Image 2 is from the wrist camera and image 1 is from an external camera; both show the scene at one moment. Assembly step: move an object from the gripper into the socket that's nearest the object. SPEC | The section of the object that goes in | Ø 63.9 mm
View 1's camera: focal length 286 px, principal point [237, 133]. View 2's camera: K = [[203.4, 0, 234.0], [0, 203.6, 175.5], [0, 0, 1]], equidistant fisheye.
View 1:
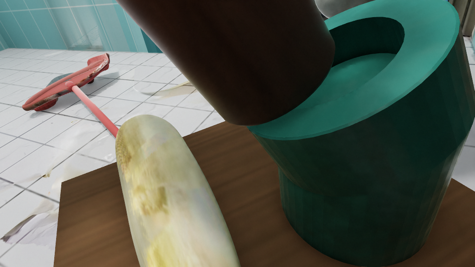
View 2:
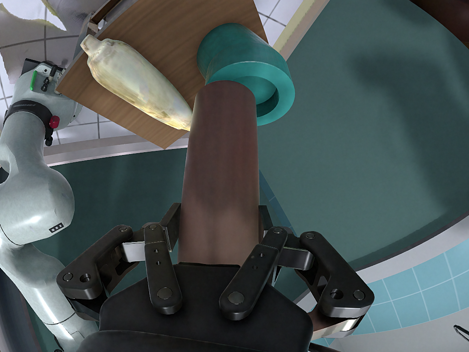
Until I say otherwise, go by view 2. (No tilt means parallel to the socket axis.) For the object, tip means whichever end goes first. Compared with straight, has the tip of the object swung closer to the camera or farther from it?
closer
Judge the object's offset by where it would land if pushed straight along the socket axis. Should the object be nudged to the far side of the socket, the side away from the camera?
Yes
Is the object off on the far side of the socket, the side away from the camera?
No
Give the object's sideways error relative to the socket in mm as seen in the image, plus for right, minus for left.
-25.8 mm
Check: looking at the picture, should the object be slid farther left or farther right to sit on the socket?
Farther right
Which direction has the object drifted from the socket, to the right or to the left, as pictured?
It has drifted to the left.
